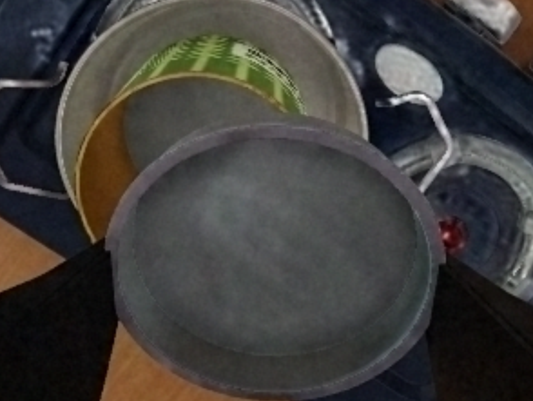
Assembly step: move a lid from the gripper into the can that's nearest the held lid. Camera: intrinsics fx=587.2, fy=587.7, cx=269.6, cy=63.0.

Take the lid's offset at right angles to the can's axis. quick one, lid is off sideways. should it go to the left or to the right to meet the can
to the left

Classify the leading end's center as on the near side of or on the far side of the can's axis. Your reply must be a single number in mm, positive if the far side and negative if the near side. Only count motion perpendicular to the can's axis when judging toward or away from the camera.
-6.0

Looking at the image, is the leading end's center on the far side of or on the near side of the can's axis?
near side

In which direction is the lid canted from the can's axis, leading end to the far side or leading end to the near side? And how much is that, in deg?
8° to the near side

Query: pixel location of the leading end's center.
(273, 240)

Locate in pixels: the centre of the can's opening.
(197, 191)

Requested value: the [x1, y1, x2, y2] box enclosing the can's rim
[79, 76, 315, 296]

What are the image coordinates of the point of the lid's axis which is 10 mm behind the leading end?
(273, 275)

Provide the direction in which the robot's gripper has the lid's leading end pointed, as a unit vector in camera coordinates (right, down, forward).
[0.02, -0.36, 0.93]

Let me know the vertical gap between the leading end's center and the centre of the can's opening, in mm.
30.3

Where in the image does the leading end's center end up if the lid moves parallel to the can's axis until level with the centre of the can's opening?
(273, 179)

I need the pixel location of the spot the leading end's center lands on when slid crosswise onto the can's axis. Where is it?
(179, 254)

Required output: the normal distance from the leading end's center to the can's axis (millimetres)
19.6
